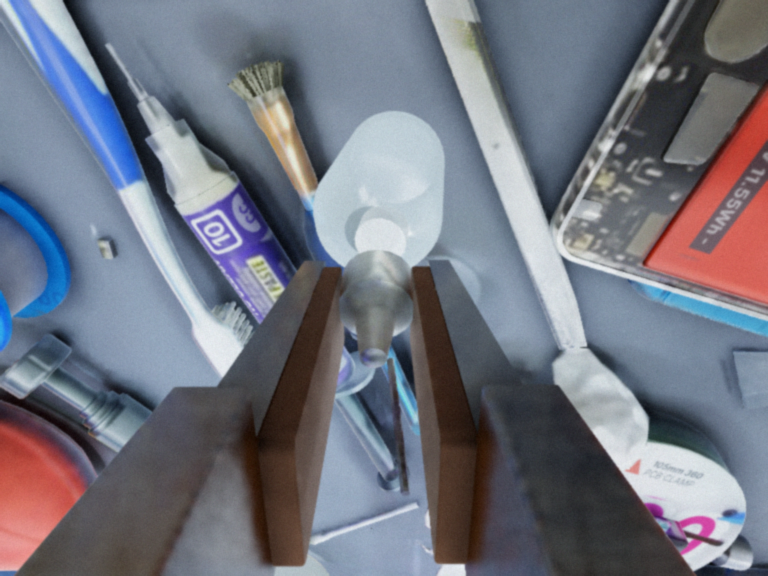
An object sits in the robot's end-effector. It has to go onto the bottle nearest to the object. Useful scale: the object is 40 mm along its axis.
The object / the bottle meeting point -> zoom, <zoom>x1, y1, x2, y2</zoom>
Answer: <zoom>220, 200, 530, 510</zoom>
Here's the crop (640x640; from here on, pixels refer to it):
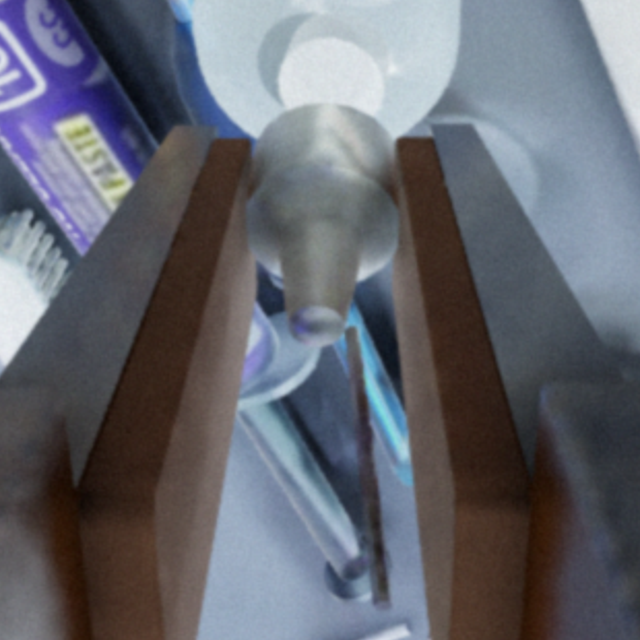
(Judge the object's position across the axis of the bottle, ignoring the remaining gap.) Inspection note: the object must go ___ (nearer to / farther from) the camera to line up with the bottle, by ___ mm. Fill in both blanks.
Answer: Nearer to, 4.9 mm
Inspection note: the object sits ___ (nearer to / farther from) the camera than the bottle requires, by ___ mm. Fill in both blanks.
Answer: Farther from, 4.9 mm
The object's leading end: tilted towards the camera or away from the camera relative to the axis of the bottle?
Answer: towards
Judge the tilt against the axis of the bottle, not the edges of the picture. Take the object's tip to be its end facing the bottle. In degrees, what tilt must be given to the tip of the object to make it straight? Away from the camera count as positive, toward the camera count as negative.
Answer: +3°
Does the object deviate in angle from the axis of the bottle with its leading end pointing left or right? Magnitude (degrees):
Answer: left, 6°
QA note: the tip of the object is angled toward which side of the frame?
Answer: Left
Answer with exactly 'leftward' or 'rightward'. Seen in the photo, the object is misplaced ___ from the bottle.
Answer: rightward
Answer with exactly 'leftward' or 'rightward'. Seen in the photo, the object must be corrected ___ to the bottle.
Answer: leftward
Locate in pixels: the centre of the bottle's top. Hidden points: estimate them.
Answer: (331, 87)
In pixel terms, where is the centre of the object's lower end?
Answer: (325, 164)
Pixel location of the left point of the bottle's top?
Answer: (278, 74)
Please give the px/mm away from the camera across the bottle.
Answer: 9.8
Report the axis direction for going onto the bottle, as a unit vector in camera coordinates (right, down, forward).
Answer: [0.11, -0.54, 0.84]
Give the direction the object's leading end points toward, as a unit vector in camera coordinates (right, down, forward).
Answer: [0.02, -0.60, 0.80]
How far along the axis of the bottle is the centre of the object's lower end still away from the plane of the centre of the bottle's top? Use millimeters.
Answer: 5.2 mm
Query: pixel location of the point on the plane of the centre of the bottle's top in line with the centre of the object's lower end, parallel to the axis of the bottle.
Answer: (332, 135)
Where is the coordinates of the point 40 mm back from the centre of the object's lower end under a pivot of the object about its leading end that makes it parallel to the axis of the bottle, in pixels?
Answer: (234, 557)
